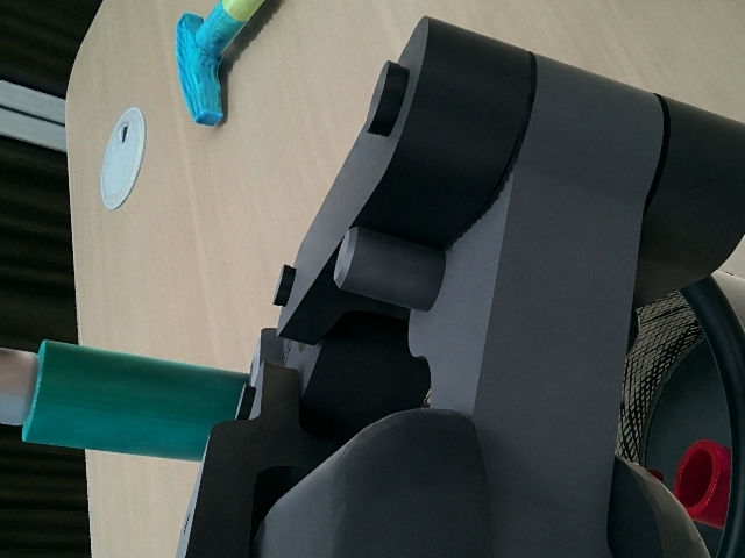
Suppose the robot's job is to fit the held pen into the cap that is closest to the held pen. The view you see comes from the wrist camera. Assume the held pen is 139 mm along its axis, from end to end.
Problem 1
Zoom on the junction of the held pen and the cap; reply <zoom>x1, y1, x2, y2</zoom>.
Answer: <zoom>605, 410, 745, 550</zoom>
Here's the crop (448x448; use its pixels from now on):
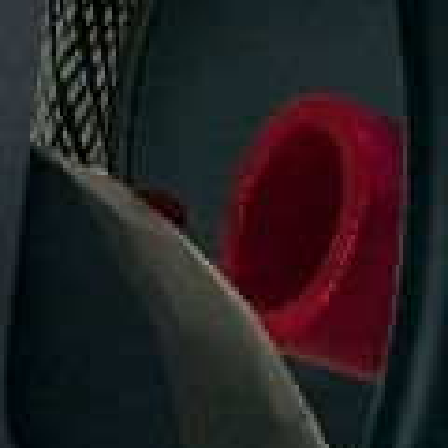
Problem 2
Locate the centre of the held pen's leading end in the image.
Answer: (177, 221)
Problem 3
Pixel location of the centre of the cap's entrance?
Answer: (286, 216)
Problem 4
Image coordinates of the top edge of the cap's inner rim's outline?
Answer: (315, 124)
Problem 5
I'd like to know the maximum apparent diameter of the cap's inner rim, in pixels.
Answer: 191 px
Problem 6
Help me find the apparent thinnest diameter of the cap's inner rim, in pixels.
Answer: 96 px
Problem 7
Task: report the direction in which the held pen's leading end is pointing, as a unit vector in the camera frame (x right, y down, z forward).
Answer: [0.89, 0.20, 0.40]
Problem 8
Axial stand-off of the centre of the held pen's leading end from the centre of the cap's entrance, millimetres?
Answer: 3.5 mm
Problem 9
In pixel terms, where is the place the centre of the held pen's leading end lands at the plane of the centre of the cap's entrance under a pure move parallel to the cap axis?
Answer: (224, 238)
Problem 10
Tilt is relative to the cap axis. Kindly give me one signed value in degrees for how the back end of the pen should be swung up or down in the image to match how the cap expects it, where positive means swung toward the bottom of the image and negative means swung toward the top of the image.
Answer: -9°
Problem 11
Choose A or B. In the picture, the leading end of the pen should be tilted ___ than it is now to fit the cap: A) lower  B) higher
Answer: A
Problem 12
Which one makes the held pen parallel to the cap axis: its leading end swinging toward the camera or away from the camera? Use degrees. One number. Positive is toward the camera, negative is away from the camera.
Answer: 18
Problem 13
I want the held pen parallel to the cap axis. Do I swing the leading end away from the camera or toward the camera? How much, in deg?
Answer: toward, 18°
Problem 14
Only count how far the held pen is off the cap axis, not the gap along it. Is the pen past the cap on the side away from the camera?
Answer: Yes
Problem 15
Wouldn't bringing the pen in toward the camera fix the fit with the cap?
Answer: Yes
